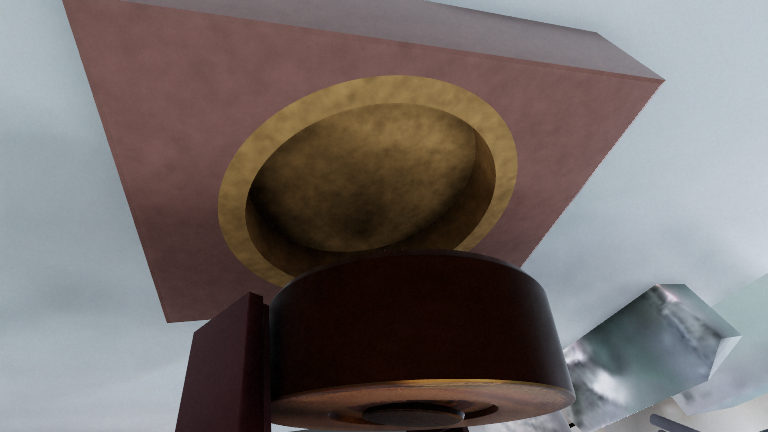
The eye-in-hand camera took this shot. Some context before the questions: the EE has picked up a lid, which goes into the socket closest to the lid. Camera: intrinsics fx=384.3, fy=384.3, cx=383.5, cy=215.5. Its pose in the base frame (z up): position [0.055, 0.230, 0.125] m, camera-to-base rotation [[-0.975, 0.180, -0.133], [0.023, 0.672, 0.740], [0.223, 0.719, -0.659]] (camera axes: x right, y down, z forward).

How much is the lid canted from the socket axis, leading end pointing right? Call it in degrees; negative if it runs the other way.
12

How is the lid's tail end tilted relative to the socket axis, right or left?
left

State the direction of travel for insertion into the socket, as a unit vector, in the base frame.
[0.00, 0.00, -1.00]

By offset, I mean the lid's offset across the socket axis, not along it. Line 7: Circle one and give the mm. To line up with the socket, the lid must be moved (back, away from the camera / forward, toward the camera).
Forward, toward the camera, 8.0 mm

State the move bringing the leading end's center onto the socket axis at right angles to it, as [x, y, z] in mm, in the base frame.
[1.4, -7.9, 0.0]

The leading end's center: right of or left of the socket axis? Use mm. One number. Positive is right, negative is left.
0.1

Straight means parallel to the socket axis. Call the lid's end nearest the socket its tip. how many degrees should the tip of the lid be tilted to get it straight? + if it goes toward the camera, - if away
-6°

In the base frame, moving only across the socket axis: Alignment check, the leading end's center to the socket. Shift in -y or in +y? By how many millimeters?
-y, 7.9 mm

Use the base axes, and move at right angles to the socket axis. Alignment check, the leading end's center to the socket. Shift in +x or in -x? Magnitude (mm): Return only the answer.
+x, 1.4 mm

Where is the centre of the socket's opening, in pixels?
x=377, y=214

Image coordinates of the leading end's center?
x=405, y=309

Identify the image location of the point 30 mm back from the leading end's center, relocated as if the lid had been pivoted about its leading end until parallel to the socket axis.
x=436, y=414

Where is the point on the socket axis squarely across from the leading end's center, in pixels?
x=401, y=297
